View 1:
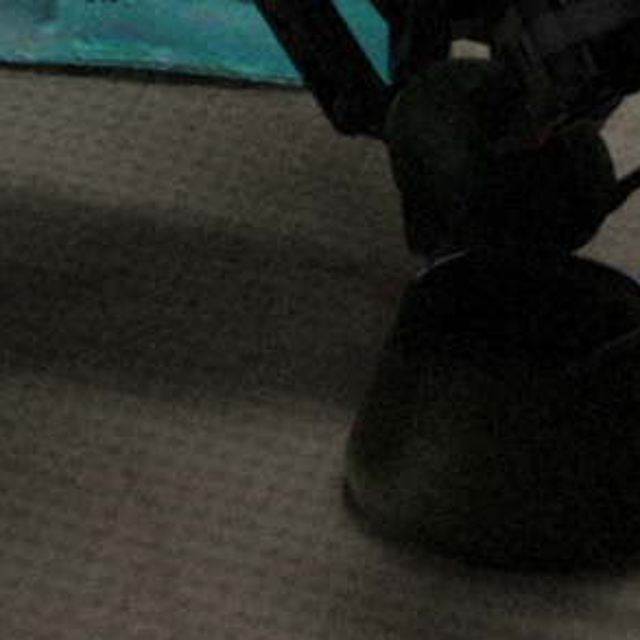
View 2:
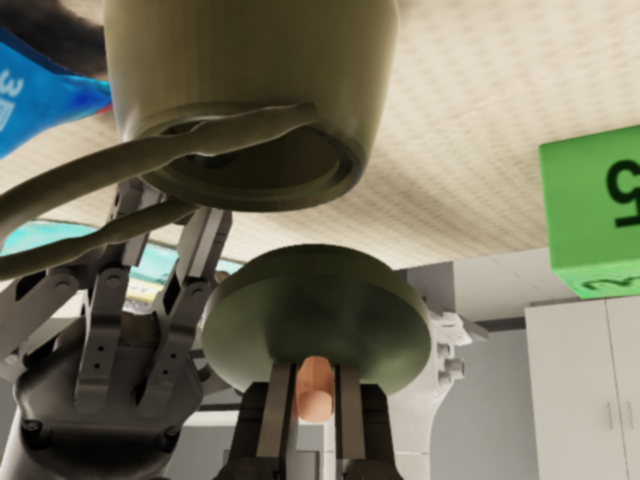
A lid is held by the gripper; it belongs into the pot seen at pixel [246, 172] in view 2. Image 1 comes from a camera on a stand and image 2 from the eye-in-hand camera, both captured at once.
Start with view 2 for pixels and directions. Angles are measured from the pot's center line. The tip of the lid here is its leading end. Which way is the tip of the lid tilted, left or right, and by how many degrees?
Right, 2.5 degrees
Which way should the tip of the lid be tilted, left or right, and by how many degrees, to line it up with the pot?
Left, 2.5 degrees
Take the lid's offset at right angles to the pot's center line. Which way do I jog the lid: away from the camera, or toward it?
toward
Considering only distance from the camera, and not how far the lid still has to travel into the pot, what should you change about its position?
Move it closer to the camera
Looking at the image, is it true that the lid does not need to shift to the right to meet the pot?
Yes
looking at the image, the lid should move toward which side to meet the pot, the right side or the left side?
the left side
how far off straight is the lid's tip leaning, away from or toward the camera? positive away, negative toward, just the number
+26.4°
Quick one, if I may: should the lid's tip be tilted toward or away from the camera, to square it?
Toward
